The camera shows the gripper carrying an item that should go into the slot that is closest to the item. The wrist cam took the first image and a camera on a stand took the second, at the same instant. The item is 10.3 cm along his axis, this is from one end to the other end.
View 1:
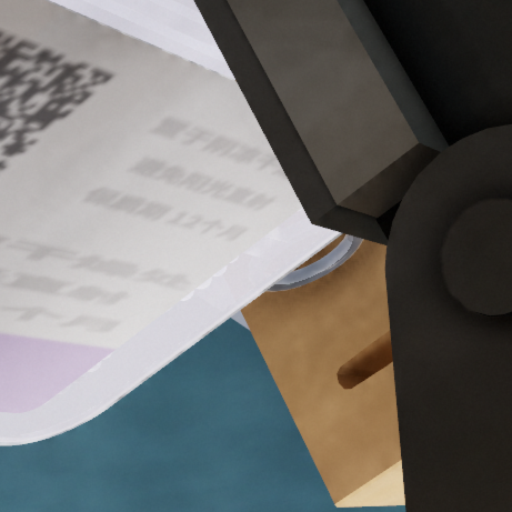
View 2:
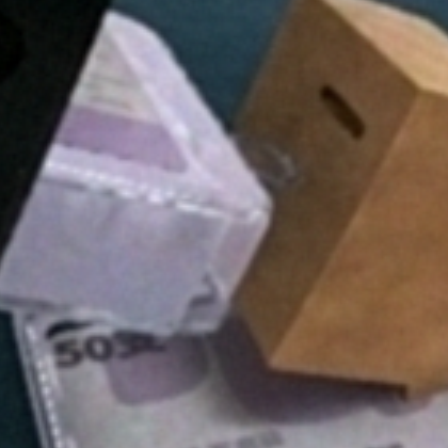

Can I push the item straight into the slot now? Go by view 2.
No. Shift the item 9.3 mm toward the top of the picture and 4.0 mm nearer to the camera. Then slide it straight in.
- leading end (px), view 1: (338, 260)
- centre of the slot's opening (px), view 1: (389, 347)
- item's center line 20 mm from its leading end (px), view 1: (228, 230)
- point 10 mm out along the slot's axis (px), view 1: (339, 339)
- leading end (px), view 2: (299, 169)
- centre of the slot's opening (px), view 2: (341, 111)
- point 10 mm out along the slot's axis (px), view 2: (282, 94)
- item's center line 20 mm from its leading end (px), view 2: (175, 141)
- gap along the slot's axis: 1.8 mm
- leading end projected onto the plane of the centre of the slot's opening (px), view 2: (309, 172)
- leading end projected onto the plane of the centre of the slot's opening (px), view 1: (347, 263)
